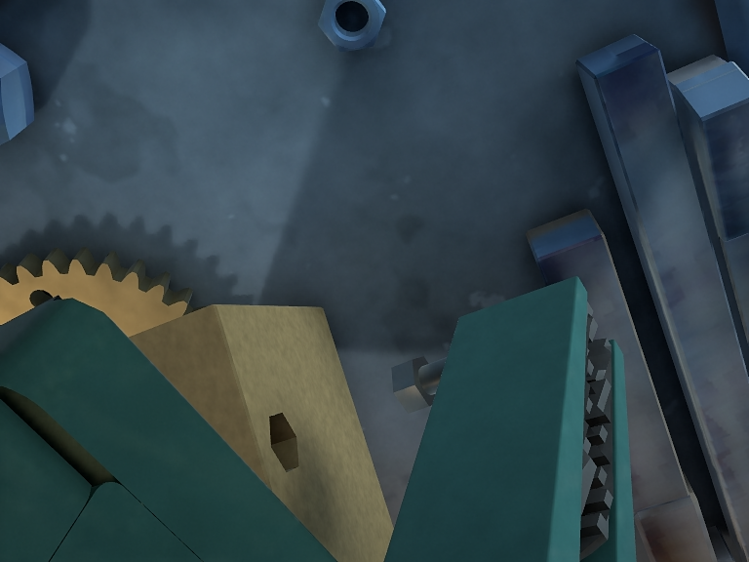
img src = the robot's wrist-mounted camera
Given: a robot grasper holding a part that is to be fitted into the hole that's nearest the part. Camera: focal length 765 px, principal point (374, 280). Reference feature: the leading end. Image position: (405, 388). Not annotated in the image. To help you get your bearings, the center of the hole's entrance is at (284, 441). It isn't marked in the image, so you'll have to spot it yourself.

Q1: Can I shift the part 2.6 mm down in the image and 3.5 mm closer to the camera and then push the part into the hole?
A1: Not yet. Swing the part's rear end 12° farther from the camera, pivoting on its leading end. Then make that move, and guide it straight in.
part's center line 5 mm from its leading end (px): (426, 380)
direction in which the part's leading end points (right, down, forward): [-0.82, 0.37, 0.44]
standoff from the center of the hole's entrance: 27.4 mm
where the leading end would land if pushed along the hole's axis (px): (287, 427)
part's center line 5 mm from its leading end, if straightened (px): (428, 380)
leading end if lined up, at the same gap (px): (405, 402)
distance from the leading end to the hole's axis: 4.4 mm
